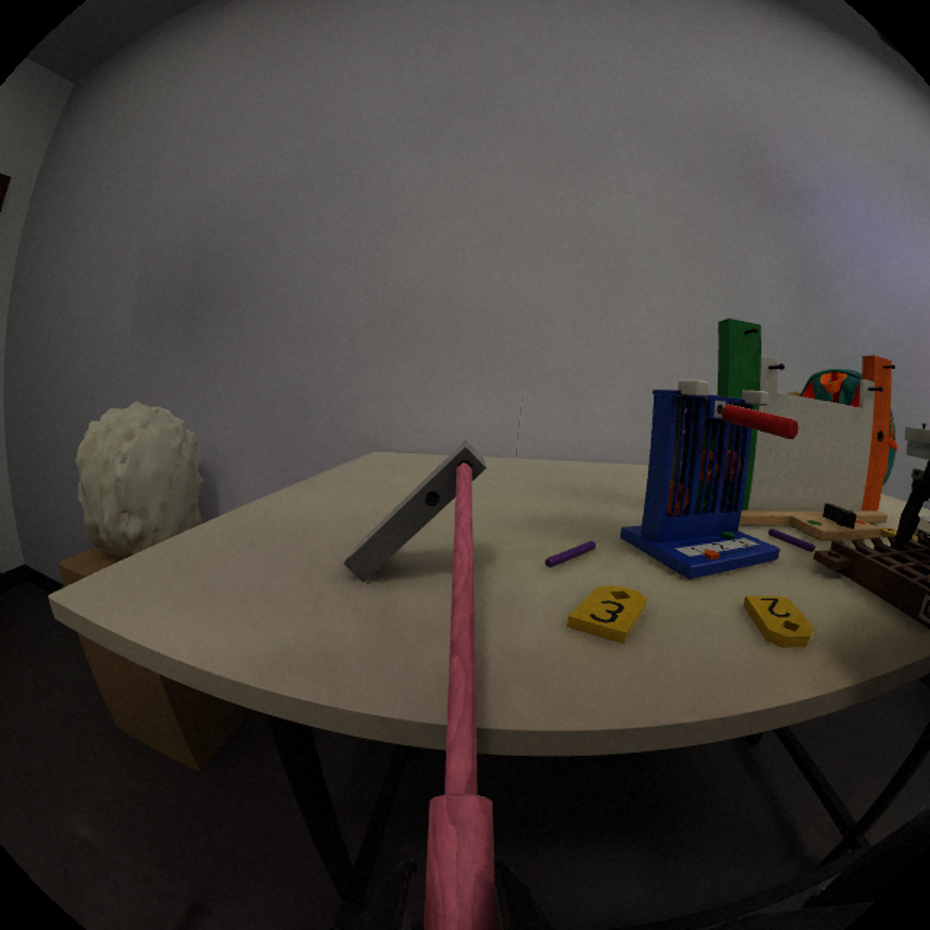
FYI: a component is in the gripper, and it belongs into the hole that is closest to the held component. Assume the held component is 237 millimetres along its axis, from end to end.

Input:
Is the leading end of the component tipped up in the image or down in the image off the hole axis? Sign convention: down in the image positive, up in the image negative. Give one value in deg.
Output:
-20
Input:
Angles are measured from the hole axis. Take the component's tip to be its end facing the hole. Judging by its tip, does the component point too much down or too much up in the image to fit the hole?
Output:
up
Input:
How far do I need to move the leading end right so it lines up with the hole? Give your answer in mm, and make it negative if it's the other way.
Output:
0.5
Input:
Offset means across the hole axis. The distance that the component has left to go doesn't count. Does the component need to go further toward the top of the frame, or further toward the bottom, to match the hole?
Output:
Further toward the bottom
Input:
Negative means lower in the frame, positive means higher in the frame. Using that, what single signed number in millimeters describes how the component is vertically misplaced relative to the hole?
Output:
+2.2 mm
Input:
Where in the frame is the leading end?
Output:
(464, 465)
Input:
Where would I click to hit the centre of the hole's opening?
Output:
(464, 468)
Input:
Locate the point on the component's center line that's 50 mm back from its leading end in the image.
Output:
(463, 510)
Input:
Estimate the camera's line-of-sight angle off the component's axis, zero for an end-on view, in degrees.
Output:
29°
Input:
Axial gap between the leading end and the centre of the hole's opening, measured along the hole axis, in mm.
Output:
Can't tell exactly when looking along the axis: about 0 to 21 mm. A look from the side would help.
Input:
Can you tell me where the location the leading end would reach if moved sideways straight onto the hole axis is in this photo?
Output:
(464, 468)
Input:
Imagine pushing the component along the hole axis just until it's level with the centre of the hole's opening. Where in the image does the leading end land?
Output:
(464, 464)
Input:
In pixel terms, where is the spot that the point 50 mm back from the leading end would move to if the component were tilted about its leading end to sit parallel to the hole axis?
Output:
(463, 480)
